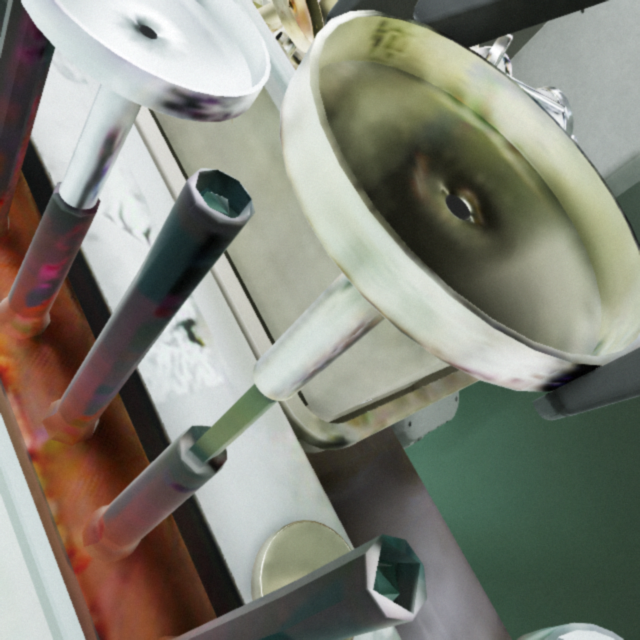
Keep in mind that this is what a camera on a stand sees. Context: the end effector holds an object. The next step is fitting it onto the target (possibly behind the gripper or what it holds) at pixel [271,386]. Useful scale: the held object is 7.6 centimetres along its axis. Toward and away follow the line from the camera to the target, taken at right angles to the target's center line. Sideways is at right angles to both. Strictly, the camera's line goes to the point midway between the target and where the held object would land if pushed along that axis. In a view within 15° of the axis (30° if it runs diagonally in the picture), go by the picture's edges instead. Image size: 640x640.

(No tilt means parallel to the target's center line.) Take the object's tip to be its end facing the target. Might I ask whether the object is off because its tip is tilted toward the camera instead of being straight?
No
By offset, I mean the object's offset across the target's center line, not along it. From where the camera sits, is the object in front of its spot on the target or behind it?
in front
